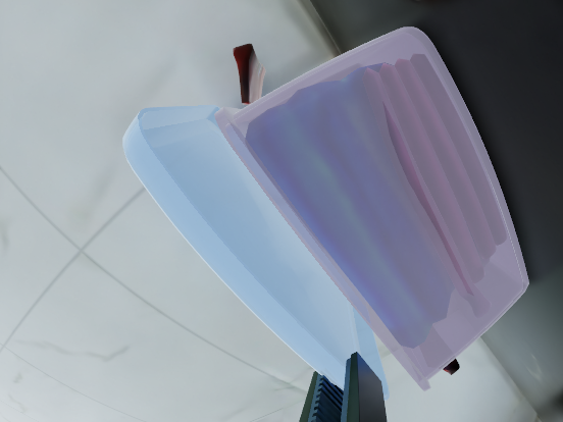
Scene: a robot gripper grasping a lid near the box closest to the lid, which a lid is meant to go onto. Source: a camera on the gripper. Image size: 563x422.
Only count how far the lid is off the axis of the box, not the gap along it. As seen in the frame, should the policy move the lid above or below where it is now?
Below

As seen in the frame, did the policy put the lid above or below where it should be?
Above

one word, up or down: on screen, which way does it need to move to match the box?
down

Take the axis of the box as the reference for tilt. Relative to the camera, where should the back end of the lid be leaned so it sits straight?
Toward the camera

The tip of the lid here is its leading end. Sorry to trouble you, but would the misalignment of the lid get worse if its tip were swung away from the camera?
No
